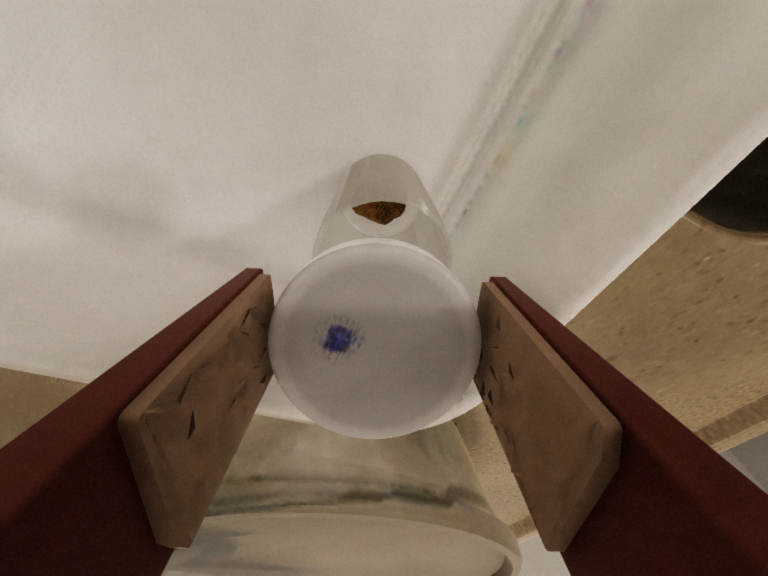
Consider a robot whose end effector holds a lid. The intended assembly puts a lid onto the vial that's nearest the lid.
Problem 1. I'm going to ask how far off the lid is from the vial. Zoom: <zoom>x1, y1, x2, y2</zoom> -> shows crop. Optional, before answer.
<zoom>190, 70, 570, 450</zoom>
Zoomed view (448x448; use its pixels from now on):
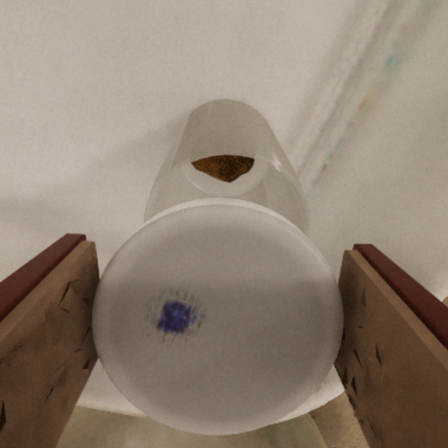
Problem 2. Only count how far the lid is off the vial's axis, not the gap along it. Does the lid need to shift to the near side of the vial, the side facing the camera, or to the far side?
near
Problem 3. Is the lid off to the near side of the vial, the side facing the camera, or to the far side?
far
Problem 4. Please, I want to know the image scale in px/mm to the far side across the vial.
3.6
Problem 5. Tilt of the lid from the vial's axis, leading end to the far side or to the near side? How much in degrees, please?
21 degrees to the far side
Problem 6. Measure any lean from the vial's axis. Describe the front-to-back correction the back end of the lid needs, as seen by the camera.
Leaning away from the camera
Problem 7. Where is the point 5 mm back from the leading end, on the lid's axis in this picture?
[218, 321]
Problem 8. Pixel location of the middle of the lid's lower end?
[218, 310]
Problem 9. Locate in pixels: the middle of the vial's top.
[227, 231]
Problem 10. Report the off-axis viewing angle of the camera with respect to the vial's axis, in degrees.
32
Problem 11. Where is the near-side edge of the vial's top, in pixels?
[227, 149]
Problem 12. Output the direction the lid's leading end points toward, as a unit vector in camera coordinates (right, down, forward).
[-0.03, -0.27, 0.96]
